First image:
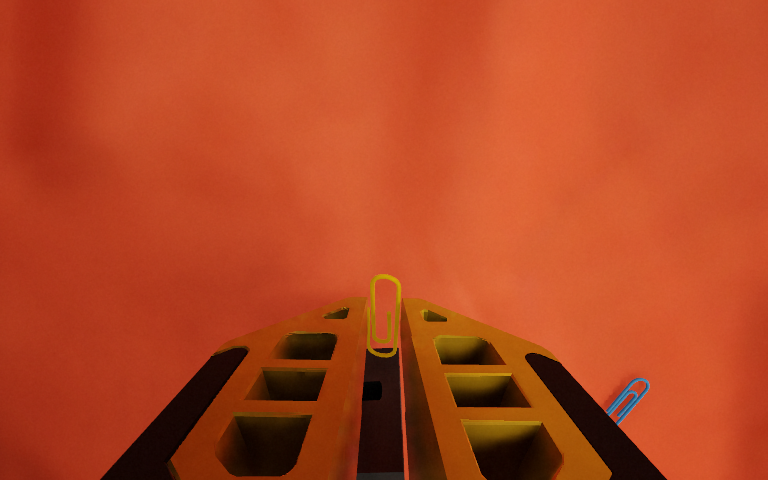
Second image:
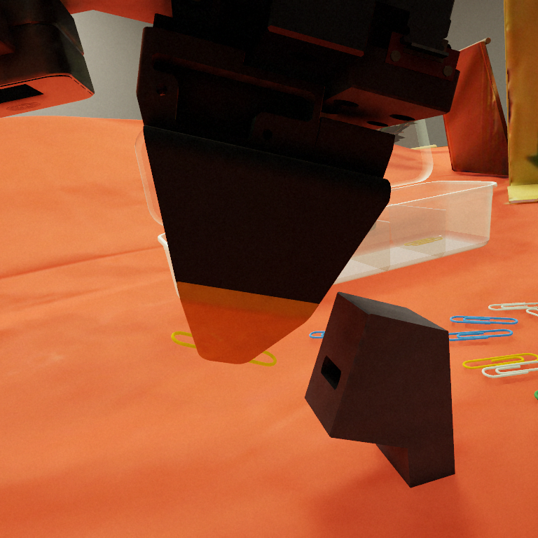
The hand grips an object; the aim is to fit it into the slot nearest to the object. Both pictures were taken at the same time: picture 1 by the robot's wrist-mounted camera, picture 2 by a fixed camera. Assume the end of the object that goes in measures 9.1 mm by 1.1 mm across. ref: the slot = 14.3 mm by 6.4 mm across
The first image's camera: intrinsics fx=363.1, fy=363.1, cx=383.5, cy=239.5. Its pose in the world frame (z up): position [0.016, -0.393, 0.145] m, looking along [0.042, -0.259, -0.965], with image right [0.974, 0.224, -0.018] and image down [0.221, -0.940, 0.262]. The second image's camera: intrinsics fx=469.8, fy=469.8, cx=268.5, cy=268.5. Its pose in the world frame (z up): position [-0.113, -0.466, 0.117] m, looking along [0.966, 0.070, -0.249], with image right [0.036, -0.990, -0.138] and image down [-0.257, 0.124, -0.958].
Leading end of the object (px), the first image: (381, 356)
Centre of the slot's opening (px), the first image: (360, 391)
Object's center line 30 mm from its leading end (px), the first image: (381, 288)
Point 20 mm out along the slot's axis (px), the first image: (353, 355)
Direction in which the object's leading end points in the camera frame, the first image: [-0.01, 0.76, 0.65]
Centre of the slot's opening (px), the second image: (330, 372)
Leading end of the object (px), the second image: (276, 360)
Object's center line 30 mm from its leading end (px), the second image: (186, 340)
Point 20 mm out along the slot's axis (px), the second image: (272, 361)
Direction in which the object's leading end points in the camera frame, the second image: [0.94, 0.25, 0.23]
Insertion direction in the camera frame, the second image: [0.93, 0.23, 0.28]
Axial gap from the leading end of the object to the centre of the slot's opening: 16 mm
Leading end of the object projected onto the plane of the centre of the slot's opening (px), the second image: (320, 368)
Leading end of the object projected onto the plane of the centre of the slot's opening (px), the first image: (384, 383)
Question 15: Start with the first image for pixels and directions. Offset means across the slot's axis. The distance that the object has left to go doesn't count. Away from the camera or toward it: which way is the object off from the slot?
away
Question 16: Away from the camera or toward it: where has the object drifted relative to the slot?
Away from it
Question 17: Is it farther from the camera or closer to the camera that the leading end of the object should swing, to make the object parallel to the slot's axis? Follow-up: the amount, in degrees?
Closer, 1 degree
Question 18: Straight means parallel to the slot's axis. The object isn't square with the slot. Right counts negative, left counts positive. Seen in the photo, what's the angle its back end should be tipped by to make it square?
3°
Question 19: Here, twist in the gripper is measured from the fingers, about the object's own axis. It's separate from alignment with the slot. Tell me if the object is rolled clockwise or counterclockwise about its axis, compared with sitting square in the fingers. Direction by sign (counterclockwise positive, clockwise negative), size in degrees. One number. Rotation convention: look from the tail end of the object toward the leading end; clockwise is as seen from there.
-10
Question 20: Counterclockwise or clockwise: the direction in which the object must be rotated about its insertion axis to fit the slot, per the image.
counterclockwise
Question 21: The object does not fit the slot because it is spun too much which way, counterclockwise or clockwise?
clockwise
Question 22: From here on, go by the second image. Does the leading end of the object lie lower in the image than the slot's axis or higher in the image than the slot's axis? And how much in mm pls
Higher, 1 mm
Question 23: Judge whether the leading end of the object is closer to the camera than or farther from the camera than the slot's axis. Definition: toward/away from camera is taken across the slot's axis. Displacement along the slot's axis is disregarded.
Farther
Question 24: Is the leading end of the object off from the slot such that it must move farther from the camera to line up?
No
